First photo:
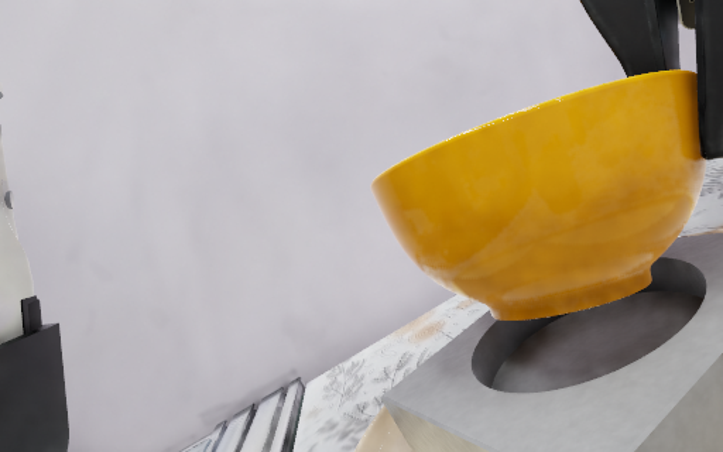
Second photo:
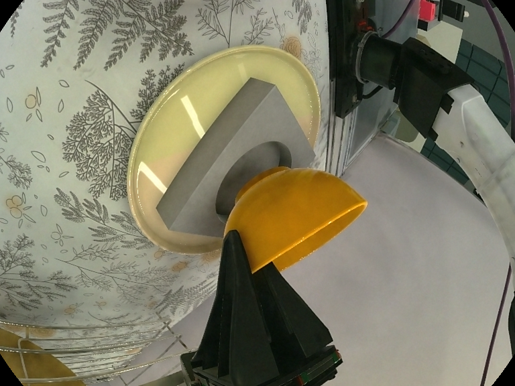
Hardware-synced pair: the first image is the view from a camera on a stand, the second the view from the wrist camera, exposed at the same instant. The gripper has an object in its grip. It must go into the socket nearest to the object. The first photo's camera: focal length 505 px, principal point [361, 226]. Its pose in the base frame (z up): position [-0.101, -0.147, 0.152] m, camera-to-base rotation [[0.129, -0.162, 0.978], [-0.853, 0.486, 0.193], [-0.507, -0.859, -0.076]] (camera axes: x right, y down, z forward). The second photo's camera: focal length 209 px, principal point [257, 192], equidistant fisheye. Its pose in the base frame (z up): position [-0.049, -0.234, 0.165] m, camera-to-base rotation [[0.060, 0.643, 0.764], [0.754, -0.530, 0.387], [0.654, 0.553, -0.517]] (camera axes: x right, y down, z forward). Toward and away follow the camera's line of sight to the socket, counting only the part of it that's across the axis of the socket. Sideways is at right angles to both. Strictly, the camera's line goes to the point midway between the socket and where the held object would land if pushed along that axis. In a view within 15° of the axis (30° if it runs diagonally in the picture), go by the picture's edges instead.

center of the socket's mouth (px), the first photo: [575, 318]
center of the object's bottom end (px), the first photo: [568, 298]
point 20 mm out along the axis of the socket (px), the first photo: [549, 271]
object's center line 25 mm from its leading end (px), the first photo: [546, 230]
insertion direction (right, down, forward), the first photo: [0.51, 0.86, 0.08]
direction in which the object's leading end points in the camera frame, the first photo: [0.28, 0.96, -0.07]
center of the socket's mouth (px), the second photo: [257, 186]
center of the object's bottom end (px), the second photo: [264, 189]
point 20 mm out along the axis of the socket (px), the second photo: [274, 200]
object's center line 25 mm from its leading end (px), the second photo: [281, 214]
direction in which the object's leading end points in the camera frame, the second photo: [-0.48, -0.76, 0.44]
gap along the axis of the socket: 10.0 mm
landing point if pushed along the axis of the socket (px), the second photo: [256, 183]
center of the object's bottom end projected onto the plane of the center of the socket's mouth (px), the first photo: [581, 322]
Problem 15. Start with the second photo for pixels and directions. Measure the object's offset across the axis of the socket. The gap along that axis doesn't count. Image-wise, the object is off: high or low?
High
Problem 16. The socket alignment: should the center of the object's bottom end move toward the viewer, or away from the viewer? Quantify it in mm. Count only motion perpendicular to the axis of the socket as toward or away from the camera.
4.7 mm away
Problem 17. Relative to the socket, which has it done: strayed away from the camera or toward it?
toward
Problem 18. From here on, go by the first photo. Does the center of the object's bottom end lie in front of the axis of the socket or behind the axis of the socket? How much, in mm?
5.0 mm in front
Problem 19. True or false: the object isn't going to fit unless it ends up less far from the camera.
False
